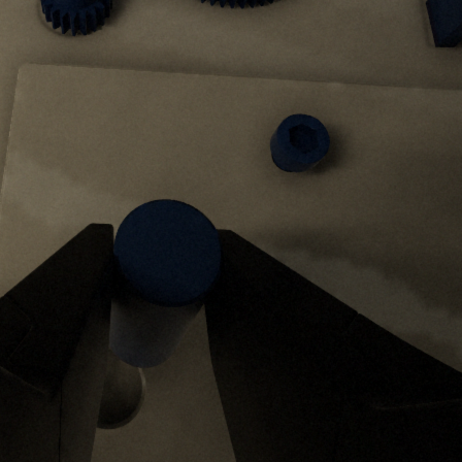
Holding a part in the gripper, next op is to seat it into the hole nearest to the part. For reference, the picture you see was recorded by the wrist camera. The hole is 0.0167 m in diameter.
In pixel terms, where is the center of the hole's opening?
[108, 386]

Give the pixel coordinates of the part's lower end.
[142, 326]

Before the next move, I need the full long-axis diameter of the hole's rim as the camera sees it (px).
82 px

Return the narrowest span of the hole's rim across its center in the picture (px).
73 px

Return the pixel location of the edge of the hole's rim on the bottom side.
[108, 429]

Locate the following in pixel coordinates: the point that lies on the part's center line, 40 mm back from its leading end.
[162, 268]

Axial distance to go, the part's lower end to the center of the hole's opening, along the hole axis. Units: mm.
Unclear from nearly end-on: roughly 4 to 21 mm. A look from the side would settle it.

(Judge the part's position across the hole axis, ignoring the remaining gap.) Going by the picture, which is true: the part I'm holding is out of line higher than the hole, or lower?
higher

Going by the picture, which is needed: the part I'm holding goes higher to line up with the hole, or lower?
lower

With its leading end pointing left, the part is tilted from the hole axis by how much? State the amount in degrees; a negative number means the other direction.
2

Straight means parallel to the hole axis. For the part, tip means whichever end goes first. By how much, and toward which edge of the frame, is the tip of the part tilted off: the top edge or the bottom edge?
9° toward the bottom edge

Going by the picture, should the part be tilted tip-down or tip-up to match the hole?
tip-up
